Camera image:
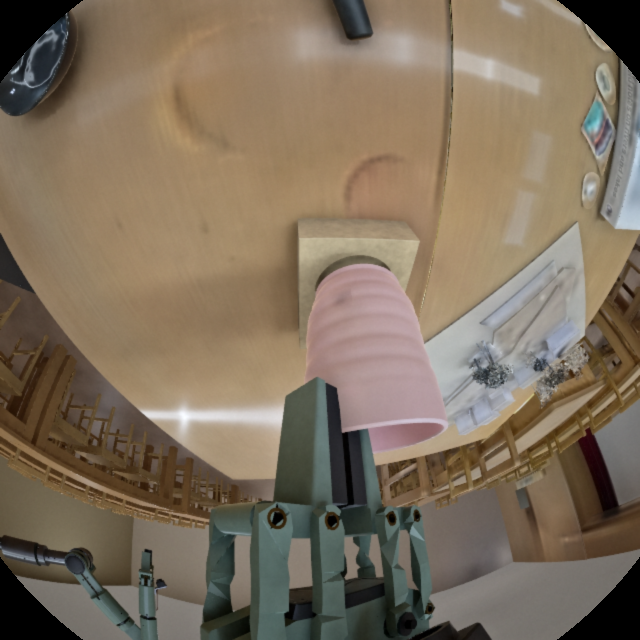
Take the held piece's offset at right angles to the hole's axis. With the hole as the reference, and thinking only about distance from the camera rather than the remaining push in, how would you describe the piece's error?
Closer to the camera than the target
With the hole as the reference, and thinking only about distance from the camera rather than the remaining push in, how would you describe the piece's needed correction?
Further from the camera
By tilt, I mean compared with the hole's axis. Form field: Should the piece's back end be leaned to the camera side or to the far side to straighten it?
The back end should be leaned 7° to the camera side.
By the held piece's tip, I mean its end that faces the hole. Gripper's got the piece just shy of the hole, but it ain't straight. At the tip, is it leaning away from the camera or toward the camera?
Toward
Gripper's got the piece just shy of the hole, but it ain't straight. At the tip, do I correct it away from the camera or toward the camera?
Away
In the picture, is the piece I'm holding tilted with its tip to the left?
No
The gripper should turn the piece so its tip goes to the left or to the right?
So the tip goes to the left.
